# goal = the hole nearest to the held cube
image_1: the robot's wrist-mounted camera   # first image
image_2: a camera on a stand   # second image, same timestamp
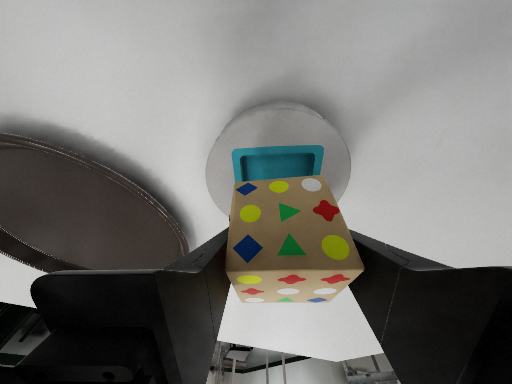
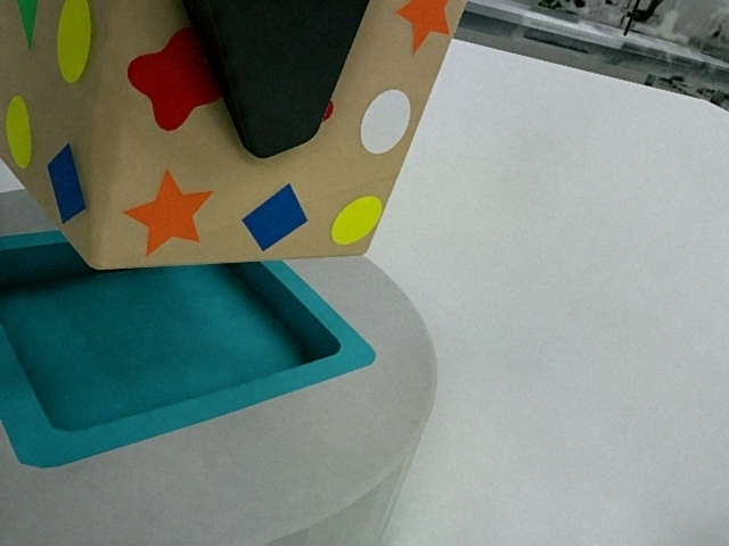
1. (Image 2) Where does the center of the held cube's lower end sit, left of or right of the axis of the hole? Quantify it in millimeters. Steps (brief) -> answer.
Leading end at (175, 194), hole at (161, 302)
Gap along the axis ≈ 25.1 mm
Pushed straight in, it lands at (165, 301)
Its miss has a component of 4.3 px right
Scale that way ≈ 4.95 px/mm
Offset = 4.3 / 4.95 = 0.9 mm
Answer: Right, 0.9 mm
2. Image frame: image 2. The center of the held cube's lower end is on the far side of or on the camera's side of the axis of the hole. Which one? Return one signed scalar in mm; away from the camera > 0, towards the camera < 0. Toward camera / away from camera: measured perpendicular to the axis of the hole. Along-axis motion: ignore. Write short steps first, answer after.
Image 2: leading end at (175, 194), hole at (161, 302)
Image 1: leading end at (278, 205), hole at (276, 185)
Let g be the gap along the axis, d the offset away from image 2's camera, and s the offset to the right in image 2
s ≈ 0.9 mm
In image 2 it looks 20.8 mm out along the axis: 0.83 g + 0.56 d = 20.8
In image 1 it looks -0.3 mm across the axis (right is positive): 0.84 d - 0.55 s = -0.3
Solving: g = 24.9 mm, d = 0.2 mm
Answer: +0.2
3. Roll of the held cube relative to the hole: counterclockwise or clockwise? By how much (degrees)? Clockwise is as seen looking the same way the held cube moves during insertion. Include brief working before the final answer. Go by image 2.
Across its leading end, its midline runs from (18, 188) to (286, 199)
Matched to the hole, that would run from (16, 185) to (289, 201)
So it's rolled about 3° counterclockwise
Answer: Counterclockwise, 3°
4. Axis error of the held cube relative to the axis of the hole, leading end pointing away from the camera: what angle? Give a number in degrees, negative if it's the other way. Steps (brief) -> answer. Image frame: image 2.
If it were straight, the held cube would be seen about 65° from end-on
It's seen about 69° from end-on
Its back end leans 69 - 65 = 4° away from the camera, so its leading end points towards the camera
Answer: -4
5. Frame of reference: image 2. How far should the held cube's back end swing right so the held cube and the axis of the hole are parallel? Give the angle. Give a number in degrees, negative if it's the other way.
-8
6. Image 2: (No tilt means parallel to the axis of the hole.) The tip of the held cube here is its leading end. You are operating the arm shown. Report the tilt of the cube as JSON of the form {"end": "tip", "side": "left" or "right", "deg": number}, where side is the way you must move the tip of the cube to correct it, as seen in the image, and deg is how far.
{"end": "tip", "side": "right", "deg": 8}
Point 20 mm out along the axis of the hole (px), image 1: (278, 200)
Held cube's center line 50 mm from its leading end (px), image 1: (286, 277)
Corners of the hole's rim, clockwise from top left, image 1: (237, 155), (316, 151), (307, 209), (246, 211)
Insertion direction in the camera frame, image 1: [0.02, -0.60, 0.80]
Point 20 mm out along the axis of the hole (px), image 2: (168, 218)
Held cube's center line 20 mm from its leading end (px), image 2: (199, 94)
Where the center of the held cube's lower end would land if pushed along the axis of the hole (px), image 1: (276, 186)
